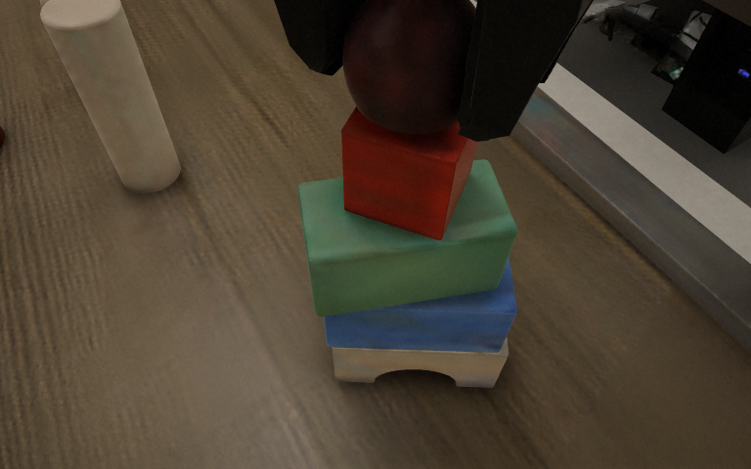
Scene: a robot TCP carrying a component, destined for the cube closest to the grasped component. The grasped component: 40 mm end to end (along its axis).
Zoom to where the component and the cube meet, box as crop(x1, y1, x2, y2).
crop(260, 0, 560, 300)
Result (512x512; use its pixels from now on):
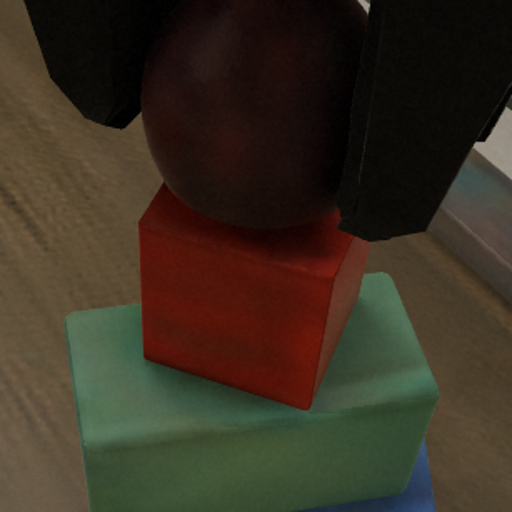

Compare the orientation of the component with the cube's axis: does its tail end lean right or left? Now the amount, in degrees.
right, 1°

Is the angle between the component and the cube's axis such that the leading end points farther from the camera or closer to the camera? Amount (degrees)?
0°

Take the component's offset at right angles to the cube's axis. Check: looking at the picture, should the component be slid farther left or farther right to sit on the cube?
Farther right

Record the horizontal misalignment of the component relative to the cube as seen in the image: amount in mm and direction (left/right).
1.4 mm left

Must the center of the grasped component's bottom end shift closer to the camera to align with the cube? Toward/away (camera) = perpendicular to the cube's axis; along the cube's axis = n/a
no

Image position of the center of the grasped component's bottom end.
(259, 161)

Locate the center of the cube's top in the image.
(267, 188)

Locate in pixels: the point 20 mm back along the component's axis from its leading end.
(273, 25)

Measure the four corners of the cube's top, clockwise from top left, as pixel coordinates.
(205, 111), (390, 153), (341, 280), (134, 226)

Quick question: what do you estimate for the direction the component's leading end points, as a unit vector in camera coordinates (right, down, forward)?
[-0.03, 0.62, 0.79]

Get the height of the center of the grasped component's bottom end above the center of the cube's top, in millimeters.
5.5 mm

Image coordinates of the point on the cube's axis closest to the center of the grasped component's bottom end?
(270, 157)

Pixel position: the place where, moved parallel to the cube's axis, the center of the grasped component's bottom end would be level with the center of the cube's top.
(257, 192)

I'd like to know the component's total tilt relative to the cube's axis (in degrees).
1°
